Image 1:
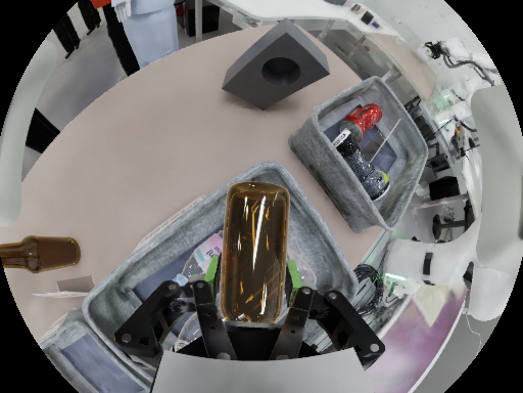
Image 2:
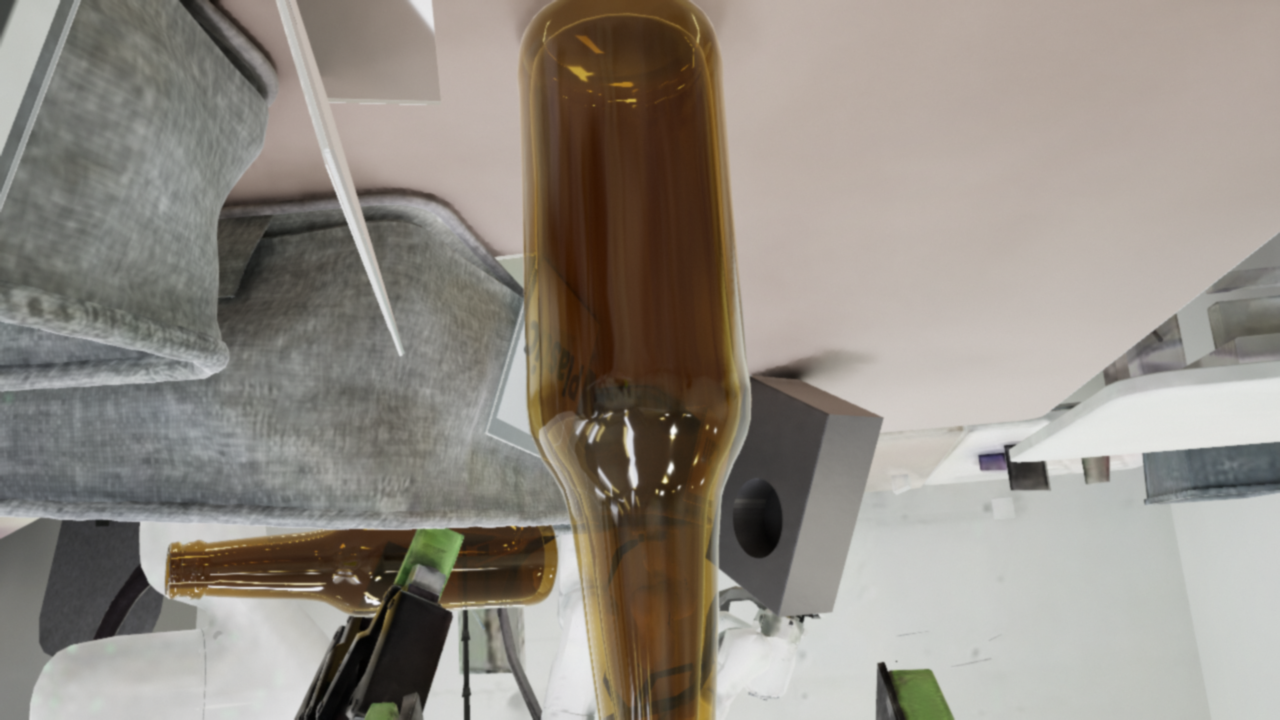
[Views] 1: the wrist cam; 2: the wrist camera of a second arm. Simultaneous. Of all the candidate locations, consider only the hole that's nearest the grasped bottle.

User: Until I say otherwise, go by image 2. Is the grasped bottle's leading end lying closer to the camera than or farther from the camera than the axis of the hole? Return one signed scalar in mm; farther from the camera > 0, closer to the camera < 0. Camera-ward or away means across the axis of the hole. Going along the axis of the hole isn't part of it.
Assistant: -22.0
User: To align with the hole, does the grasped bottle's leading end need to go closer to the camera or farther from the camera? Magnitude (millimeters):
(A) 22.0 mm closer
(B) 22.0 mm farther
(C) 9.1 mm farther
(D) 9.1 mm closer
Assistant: B
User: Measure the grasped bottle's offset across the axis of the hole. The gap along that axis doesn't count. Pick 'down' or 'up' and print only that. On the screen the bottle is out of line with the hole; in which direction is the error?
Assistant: down
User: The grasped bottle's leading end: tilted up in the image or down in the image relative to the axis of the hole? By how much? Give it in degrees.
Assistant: Down, 0.4°
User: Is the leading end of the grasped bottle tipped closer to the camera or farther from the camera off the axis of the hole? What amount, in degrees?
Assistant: Closer, 0.8°
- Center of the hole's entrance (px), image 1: (281, 72)
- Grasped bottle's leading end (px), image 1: (258, 188)
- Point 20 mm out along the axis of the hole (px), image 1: (280, 81)
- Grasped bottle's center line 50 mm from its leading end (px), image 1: (254, 248)
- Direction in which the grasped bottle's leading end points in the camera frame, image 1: [0.07, -0.98, 0.19]
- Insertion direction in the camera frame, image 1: [0.08, -0.98, 0.20]
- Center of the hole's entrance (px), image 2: (756, 517)
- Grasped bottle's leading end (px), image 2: (541, 557)
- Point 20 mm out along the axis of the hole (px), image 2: (733, 518)
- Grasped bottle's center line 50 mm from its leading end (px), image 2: (457, 560)
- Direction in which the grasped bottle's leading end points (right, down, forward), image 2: [0.86, 0.08, 0.51]
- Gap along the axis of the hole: 174.9 mm
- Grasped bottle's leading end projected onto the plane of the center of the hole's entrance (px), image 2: (779, 548)
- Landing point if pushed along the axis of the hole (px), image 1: (270, 57)
